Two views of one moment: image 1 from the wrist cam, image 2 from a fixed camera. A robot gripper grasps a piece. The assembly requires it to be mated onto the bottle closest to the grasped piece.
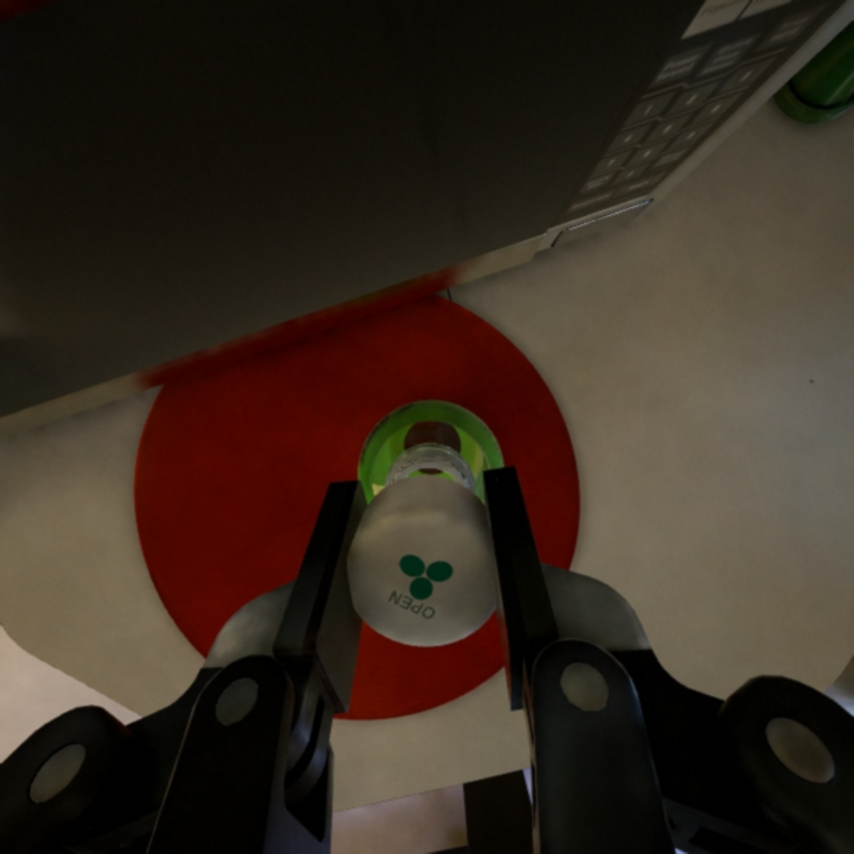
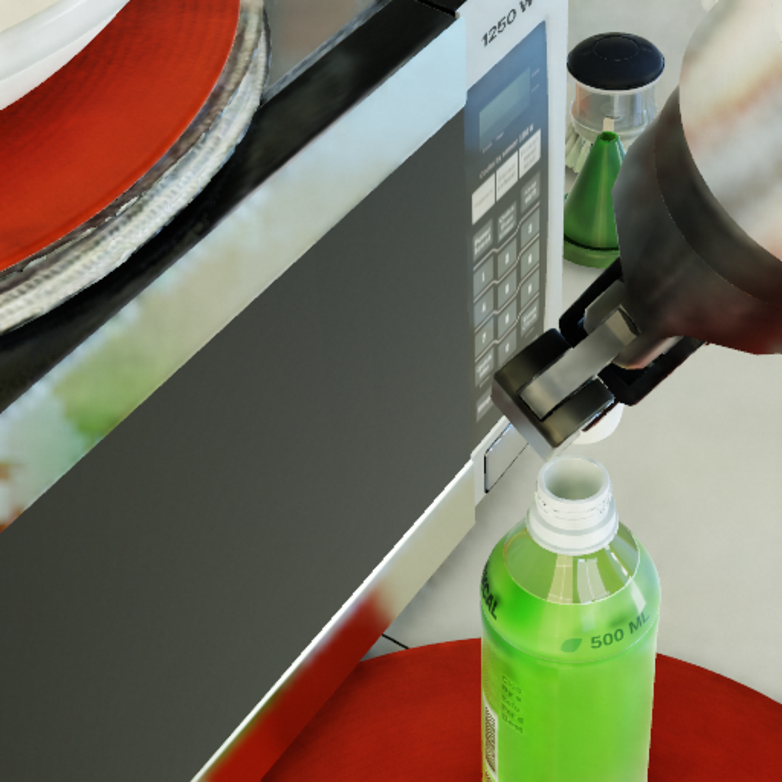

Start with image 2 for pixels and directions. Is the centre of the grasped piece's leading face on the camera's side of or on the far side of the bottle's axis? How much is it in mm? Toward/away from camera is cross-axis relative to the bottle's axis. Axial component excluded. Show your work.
Image 2: leading end at (575, 409), bottle at (573, 478)
Image 1: leading end at (427, 534), bottle at (429, 501)
Let g be the gap along the axis, d the offset away from image 2's camera, and s the offset to the right in image 2
s ≈ 0.1 mm
In image 2 it looks 23.3 mm out along the axis: 0.71 g + 0.7 d = 23.3
In image 1 it looks 7.4 mm out along the axis: 0.22 g - 0.74 d + 0.64 s = 7.4
Solving: g = 32.9 mm, d = -0.1 mm
Final answer: Camera's side, 0.1 mm
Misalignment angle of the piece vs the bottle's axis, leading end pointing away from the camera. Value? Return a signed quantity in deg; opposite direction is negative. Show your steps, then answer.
If it were straight, the piece would be seen about 48° from end-on
It's seen about 37° from end-on
Its rear end leans 48 - 37 = 11° towards the camera, so its leading end points away from the camera
Final answer: 11
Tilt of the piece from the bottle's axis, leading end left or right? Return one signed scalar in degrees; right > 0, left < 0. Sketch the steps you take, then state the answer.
Leading end at (575, 409)
10 mm back along its center line: (580, 391)
If it were straight, that would be at (576, 386)
The difference has a component of 4.5 px right
At about 3.04 px/mm, that's 4.5 / 3.04 = 1.5 mm
Its rear end leans asin(1.5 / 10) = 9° that way, so its leading end points left
Final answer: -9
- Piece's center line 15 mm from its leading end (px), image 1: (423, 576)
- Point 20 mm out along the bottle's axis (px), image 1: (428, 518)
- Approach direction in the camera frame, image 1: [0.02, -0.03, 1.00]
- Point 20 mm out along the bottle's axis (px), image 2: (574, 436)
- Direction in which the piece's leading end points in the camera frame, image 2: [-0.09, 0.59, 0.80]
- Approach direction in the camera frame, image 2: [0.04, 0.75, 0.66]
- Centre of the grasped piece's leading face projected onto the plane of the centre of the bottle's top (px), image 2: (573, 479)
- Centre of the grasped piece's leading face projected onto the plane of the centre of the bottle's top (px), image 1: (428, 501)
